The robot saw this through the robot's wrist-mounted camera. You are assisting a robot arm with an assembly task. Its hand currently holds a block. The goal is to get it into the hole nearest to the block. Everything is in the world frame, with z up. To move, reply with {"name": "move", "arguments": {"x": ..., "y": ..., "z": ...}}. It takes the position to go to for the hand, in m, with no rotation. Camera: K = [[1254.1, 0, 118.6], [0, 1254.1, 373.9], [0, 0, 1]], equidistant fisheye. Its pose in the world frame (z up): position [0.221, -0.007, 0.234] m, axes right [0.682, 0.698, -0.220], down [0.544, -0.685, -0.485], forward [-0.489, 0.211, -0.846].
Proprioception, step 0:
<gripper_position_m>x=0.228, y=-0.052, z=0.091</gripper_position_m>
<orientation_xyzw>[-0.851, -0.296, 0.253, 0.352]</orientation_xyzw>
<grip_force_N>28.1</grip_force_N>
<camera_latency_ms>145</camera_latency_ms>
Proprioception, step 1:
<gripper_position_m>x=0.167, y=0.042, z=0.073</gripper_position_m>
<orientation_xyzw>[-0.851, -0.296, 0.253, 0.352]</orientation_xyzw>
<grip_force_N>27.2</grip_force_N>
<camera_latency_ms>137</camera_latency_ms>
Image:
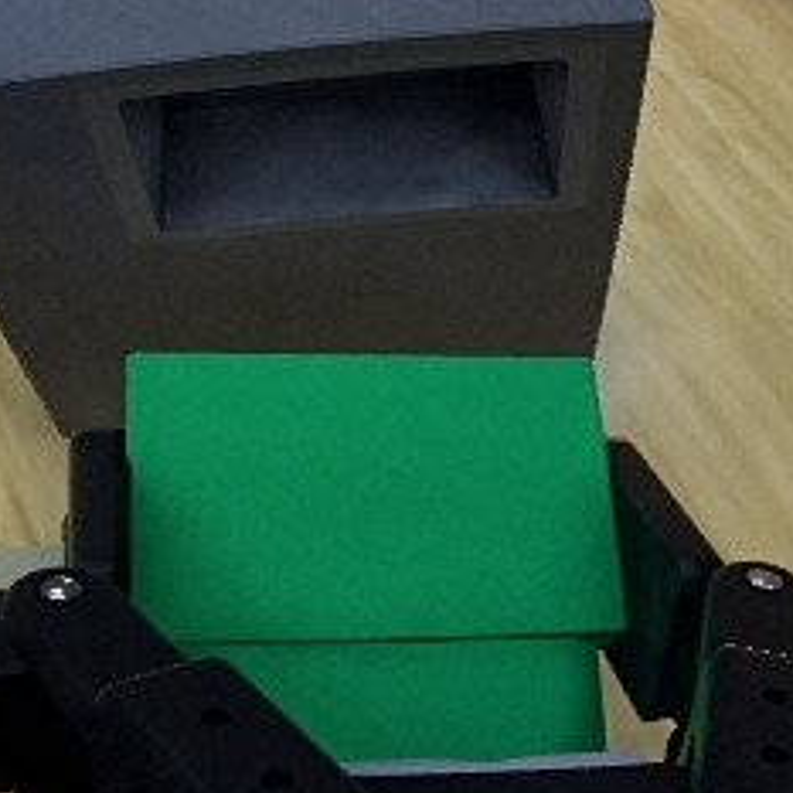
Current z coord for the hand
0.073 m
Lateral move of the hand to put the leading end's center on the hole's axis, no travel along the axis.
{"name": "move", "arguments": {"x": 0.169, "y": 0.044, "z": 0.083}}
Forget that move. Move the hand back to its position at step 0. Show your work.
Now at x=0.167, y=0.042, z=0.073
Move by x=0.061, y=-0.094, z=0.018
x: 0.167 + 0.061 = 0.228
y: 0.042 - 0.094 = -0.052
z: 0.073 + 0.018 = 0.091
Answer: {"name": "move", "arguments": {"x": 0.228, "y": -0.052, "z": 0.091}}
